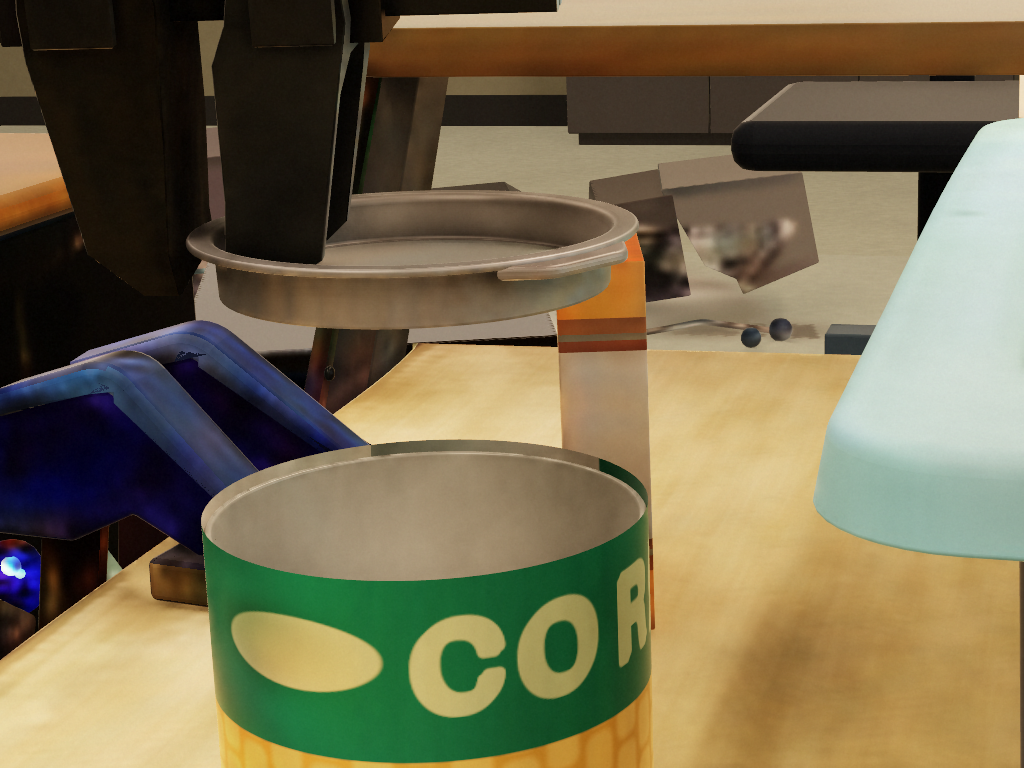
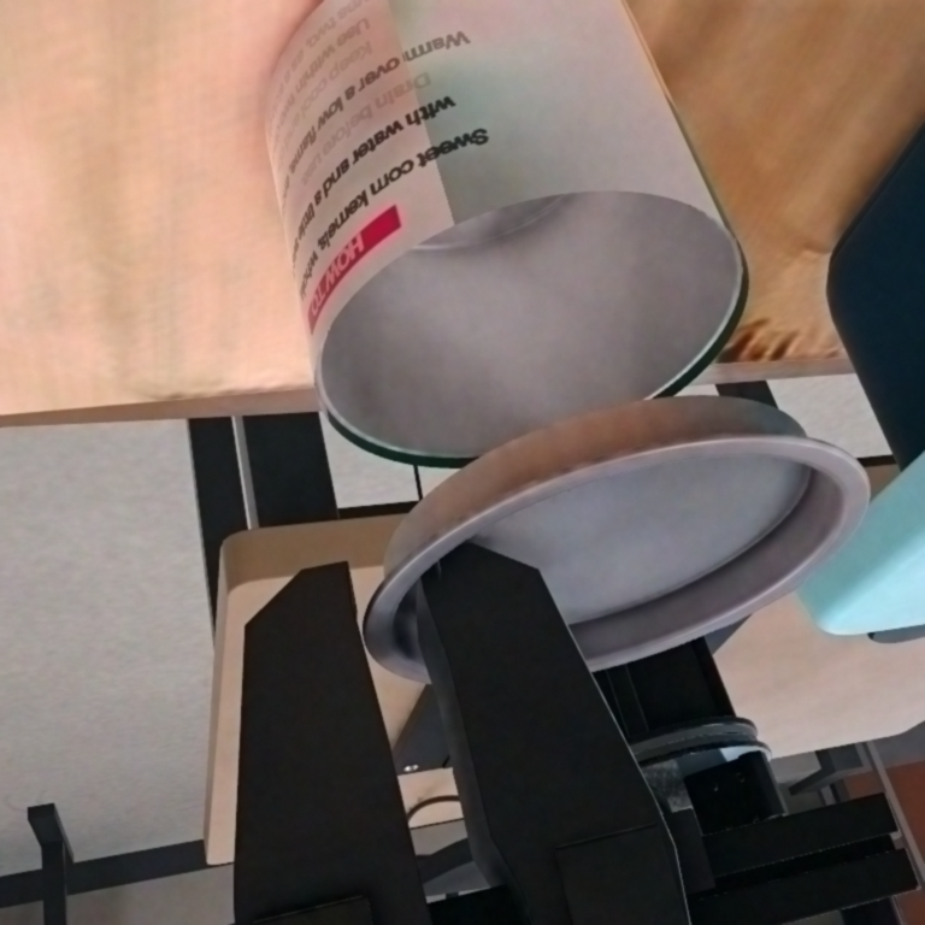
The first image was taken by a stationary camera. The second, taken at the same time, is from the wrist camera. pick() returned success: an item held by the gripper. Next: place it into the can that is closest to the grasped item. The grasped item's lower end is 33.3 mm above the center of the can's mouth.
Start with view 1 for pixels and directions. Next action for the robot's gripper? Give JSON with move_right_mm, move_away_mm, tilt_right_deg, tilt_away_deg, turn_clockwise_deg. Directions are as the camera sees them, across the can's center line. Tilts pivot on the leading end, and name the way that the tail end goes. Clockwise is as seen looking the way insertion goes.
{"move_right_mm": 0.0, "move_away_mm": -4.9, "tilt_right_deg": 0, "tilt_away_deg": -1, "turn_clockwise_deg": 0}

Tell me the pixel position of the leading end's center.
(414, 286)

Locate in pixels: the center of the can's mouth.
(426, 515)

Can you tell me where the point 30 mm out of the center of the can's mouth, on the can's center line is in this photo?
(415, 316)

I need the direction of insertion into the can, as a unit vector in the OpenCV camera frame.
[0.04, 0.97, 0.26]

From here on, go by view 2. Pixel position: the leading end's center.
(595, 524)

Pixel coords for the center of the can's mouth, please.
(531, 341)

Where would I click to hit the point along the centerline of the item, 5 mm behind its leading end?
(606, 558)

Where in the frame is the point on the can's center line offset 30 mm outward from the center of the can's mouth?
(587, 518)

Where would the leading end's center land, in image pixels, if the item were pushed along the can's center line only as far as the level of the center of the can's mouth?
(529, 322)

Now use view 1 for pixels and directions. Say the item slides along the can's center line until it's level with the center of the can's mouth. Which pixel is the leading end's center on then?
(425, 504)

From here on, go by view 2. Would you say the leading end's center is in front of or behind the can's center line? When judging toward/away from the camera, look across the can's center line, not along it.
in front

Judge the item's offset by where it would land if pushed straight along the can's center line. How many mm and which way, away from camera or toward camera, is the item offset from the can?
5 mm toward the camera.
